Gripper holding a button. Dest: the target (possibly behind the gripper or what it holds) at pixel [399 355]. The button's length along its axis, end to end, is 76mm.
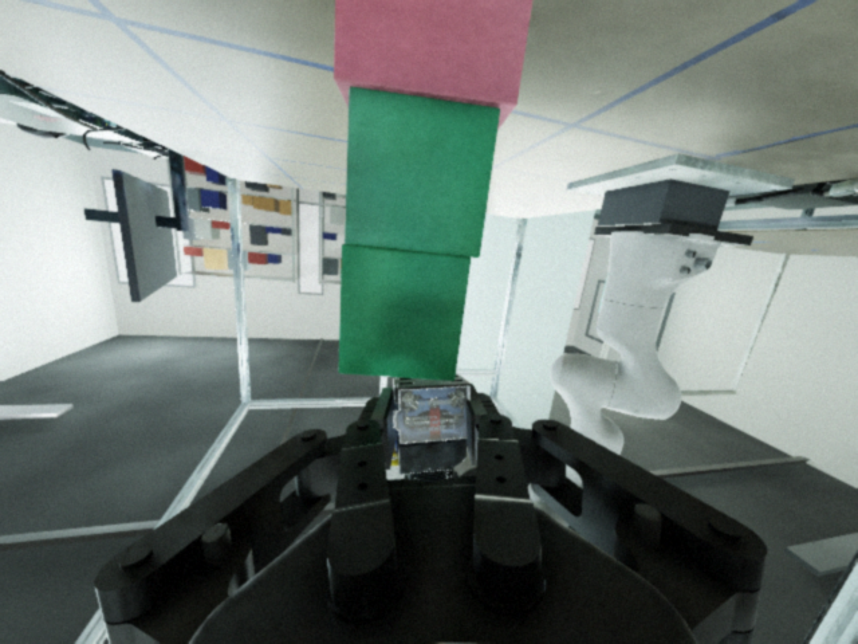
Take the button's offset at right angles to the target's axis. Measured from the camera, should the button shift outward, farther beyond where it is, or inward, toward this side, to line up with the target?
Outward

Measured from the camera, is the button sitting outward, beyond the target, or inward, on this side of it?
Inward

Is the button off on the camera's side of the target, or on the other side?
the camera's side

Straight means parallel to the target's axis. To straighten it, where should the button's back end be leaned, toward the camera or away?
It should be leaned away from the camera.

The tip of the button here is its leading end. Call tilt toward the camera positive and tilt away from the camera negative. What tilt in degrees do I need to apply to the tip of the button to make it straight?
+14°

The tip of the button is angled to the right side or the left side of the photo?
It is angled to the left side.

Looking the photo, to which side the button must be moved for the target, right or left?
Left
